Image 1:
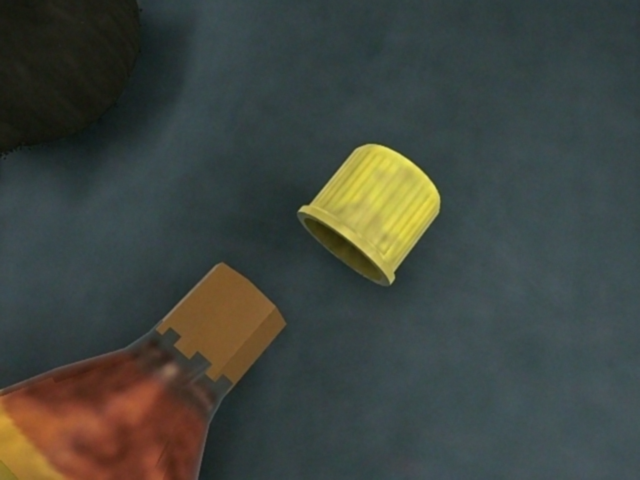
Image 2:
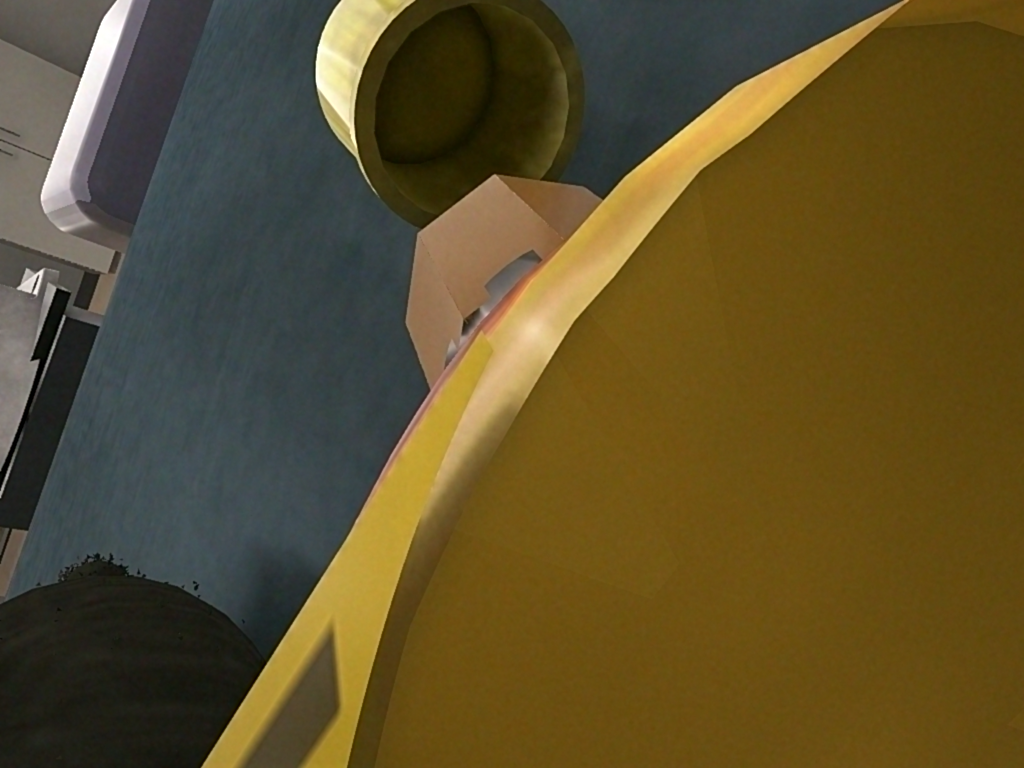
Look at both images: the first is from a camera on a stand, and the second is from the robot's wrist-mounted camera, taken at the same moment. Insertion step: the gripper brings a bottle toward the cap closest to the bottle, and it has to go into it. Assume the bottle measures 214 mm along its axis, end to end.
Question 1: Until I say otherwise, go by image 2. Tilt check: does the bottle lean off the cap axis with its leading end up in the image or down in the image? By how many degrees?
down, 6°

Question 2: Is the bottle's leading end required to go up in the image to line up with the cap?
yes

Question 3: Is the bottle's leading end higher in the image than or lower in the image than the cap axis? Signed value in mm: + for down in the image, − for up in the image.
+11.5

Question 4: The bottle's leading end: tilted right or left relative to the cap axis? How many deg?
right, 10°

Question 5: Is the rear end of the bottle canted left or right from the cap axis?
left

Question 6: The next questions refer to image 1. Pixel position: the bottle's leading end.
(250, 293)

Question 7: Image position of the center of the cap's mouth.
(342, 249)

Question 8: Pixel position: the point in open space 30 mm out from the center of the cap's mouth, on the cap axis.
(274, 334)

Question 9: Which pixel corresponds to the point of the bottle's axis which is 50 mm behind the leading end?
(110, 447)

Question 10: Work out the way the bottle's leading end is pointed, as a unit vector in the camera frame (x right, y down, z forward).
[0.62, -0.70, 0.36]

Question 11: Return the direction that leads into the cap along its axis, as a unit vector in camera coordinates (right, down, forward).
[0.62, -0.77, 0.17]

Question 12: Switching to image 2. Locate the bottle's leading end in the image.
(518, 288)

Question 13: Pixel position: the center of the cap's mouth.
(476, 118)

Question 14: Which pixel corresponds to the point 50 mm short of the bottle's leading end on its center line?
(747, 590)

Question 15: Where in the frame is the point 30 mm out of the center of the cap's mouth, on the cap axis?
(589, 195)

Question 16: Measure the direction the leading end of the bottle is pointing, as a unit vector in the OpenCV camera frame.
[-0.26, -0.46, 0.85]

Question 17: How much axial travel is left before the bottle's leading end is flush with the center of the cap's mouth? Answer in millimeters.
25.7 mm

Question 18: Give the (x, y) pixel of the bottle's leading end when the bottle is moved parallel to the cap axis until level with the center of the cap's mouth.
(437, 209)

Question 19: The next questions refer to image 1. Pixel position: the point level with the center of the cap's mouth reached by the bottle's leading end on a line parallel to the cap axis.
(307, 224)

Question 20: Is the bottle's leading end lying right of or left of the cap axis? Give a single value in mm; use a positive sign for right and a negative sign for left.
-12.4

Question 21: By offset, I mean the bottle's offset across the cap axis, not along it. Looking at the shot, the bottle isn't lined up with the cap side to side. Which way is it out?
Left
